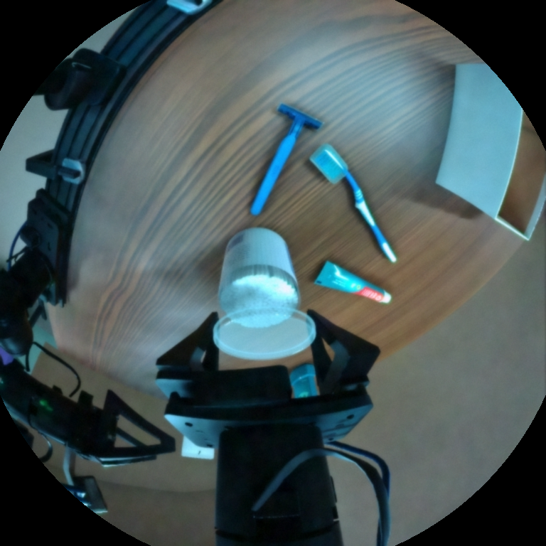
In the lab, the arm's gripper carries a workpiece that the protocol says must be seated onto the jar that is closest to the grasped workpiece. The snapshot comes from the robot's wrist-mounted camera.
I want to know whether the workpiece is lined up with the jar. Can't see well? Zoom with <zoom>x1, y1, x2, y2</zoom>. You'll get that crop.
<zoom>170, 240, 340, 410</zoom>
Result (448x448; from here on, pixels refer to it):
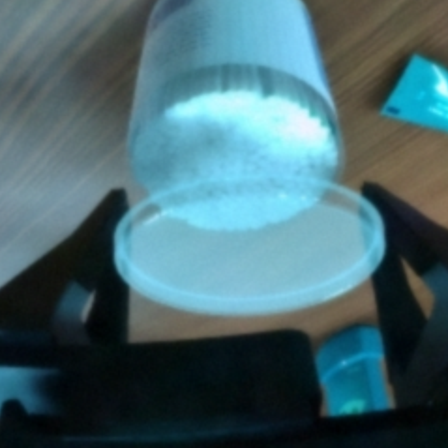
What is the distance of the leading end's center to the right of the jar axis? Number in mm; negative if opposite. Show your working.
Leading end at (249, 249), jar at (235, 171)
Gap along the axis ≈ 32.1 mm
Pushed straight on, it lands at (244, 171)
Its miss has a component of 8.6 px right
Scale that way ≈ 2.94 px/mm
Offset = 8.6 / 2.94 = 2.9 mm
Answer: 2.9
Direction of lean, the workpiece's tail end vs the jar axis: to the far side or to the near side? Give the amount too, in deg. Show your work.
Leading end at (249, 249)
10 mm back along its center line: (251, 279)
If it were straight, that would be at (251, 278)
The difference has a component of 1.9 px to the far side
At about 1.73 px/mm, that's 1.9 / 1.73 = 1.1 mm
Its tail end leans asin(1.1 / 10) = 6° that way, so its leading end points to the near side
Answer: Far side, 6°
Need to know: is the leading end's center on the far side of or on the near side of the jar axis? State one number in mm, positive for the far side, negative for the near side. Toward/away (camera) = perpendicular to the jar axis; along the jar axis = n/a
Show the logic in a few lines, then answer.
Leading end at (249, 249), jar at (235, 171)
Gap along the axis ≈ 32.1 mm
Pushed straight on, it lands at (244, 171)
Its miss has a component of 0.4 px to the far side
Scale that way ≈ 1.97 px/mm
Offset = 0.4 / 1.97 = 0.2 mm
Answer: 0.2
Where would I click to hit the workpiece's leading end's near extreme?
(245, 172)
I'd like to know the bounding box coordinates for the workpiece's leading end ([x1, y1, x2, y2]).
[115, 171, 383, 300]
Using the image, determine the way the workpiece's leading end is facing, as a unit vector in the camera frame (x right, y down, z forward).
[-0.07, -0.71, 0.70]
